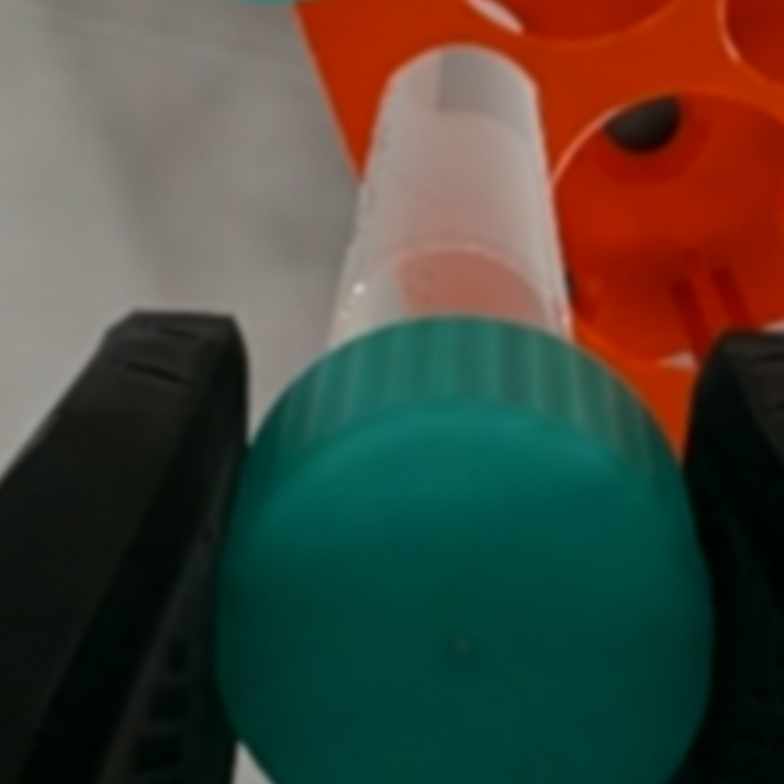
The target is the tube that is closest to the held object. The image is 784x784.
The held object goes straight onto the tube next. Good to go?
Not yet. Move the held object 0.7 mm left and 5.7 mm farther from the camera. Then slide it straight on.
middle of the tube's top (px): [450, 350]
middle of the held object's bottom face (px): [461, 531]
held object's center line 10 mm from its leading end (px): [460, 643]
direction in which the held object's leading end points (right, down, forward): [0.08, -0.16, 0.98]
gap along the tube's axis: 38.1 mm
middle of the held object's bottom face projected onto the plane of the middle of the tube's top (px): [461, 271]
